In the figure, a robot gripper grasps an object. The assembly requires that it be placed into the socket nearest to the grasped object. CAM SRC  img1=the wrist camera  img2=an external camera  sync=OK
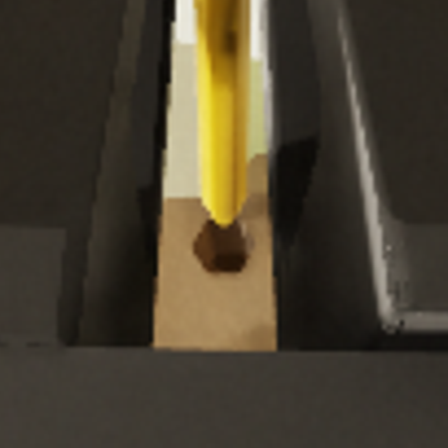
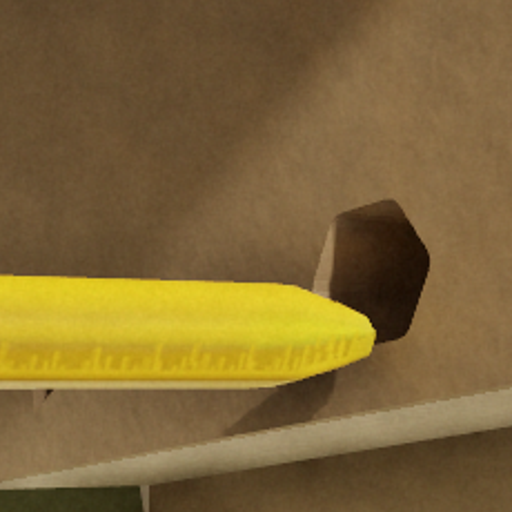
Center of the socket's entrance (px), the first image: (223, 245)
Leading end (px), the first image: (224, 218)
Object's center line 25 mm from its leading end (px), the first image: (223, 142)
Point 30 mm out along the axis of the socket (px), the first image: (202, 154)
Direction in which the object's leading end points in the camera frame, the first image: [0.04, 0.66, 0.75]
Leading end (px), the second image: (363, 337)
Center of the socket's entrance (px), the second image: (369, 275)
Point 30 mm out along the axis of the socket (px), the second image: (53, 256)
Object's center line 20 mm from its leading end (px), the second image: (140, 334)
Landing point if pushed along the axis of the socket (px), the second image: (371, 338)
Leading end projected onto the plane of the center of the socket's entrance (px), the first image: (224, 221)

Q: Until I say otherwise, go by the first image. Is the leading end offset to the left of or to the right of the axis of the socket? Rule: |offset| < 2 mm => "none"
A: none

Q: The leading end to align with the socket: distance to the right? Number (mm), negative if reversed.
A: -1

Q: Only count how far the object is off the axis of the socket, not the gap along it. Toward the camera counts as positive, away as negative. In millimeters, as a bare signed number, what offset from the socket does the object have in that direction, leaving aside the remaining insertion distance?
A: -5

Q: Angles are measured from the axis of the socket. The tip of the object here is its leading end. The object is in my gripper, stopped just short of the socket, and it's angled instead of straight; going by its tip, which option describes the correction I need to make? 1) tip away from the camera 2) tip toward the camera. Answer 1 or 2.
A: 2

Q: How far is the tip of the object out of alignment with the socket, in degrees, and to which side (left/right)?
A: 6 degrees, left

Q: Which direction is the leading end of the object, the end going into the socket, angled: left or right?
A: left

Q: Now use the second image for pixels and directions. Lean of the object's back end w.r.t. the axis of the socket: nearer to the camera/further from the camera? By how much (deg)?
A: 6 degrees further

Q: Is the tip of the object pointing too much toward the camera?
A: Yes
